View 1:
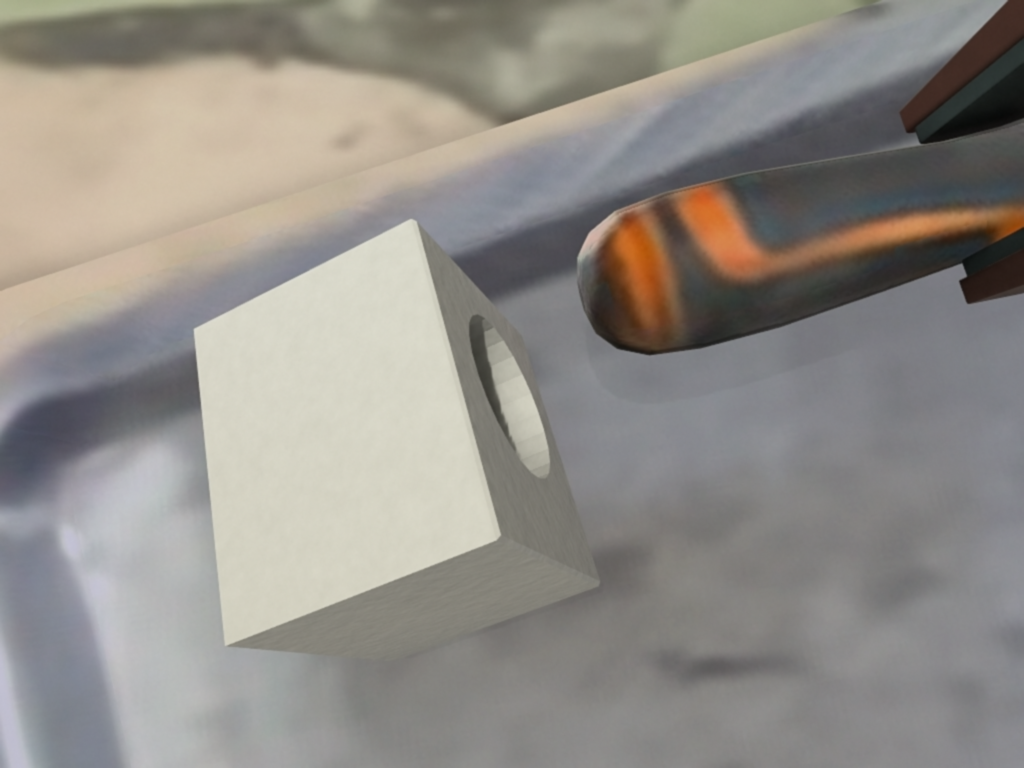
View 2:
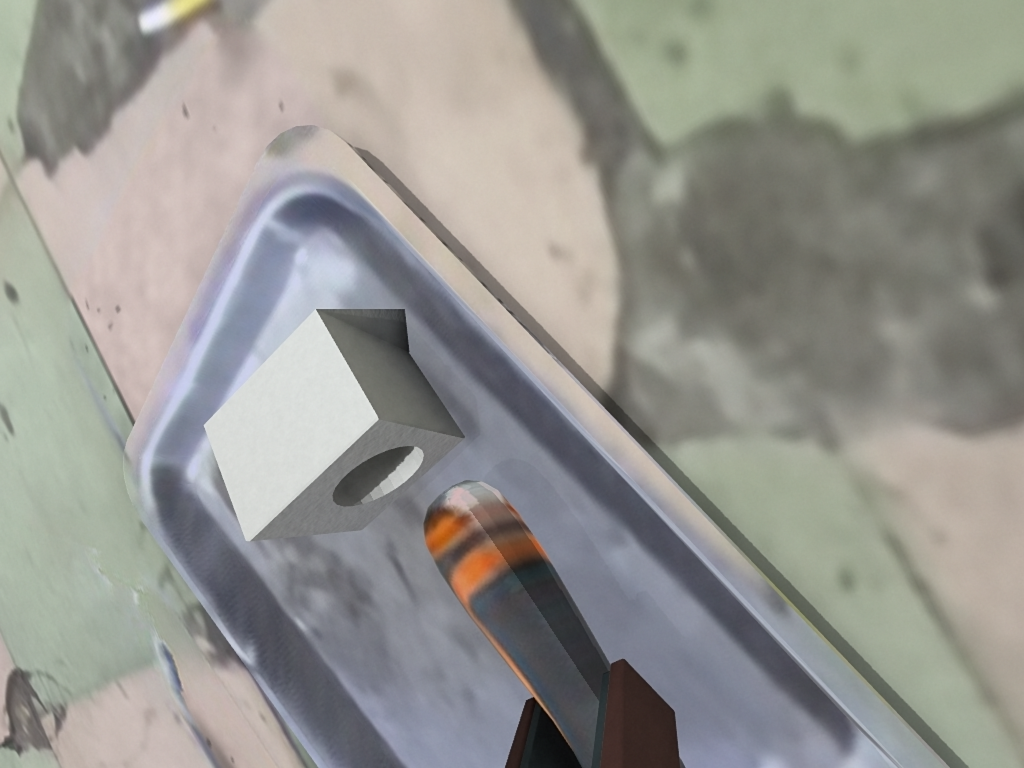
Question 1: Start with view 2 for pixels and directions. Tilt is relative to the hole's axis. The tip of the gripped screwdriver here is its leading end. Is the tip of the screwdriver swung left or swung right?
It's swung left.

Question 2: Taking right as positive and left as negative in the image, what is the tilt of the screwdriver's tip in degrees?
-4°

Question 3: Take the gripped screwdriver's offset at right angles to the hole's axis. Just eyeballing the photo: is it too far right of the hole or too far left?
It's too far right.

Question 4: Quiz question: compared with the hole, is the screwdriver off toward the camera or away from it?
Toward it

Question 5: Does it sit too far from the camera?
No.

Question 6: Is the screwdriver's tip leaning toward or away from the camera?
It's leaning toward the camera.

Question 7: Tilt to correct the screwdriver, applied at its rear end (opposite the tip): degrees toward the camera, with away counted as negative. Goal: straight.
14°

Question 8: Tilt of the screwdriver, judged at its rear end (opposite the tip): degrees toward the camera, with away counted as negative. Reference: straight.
-14°
